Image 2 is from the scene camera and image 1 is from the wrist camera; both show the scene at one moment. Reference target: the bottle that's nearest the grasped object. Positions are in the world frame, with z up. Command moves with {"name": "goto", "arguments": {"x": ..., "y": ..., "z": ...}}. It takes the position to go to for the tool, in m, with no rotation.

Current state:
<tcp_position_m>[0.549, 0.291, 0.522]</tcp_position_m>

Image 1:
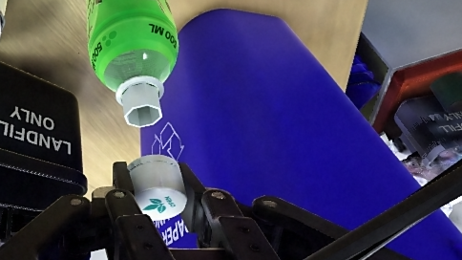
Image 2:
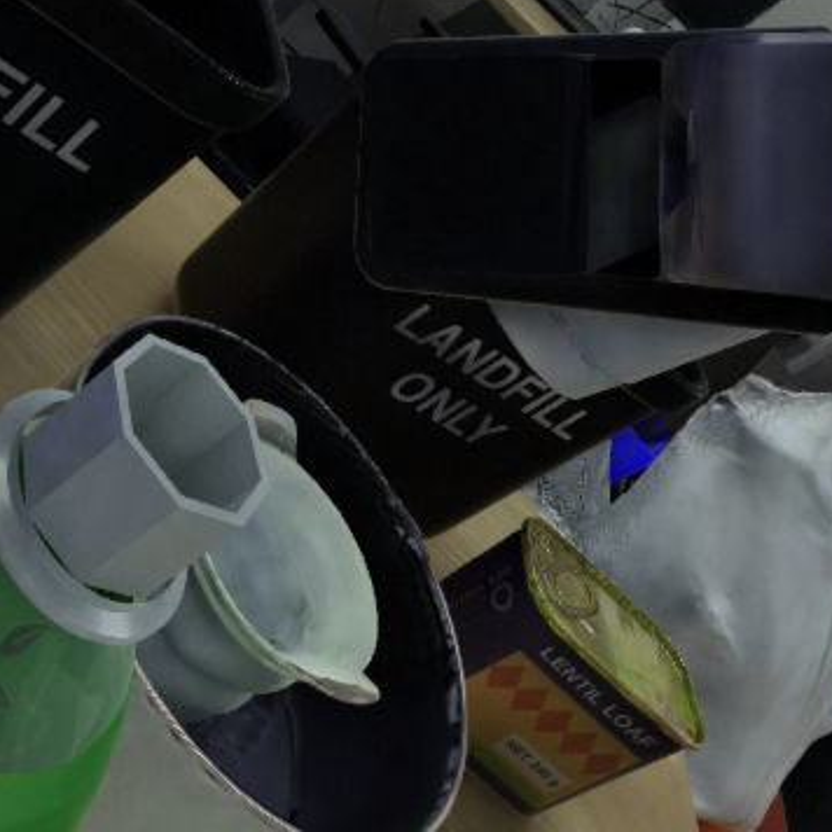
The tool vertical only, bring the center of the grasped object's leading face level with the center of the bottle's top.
{"name": "goto", "arguments": {"x": 0.549, "y": 0.291, "z": 0.480}}
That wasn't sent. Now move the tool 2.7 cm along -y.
{"name": "goto", "arguments": {"x": 0.549, "y": 0.264, "z": 0.522}}
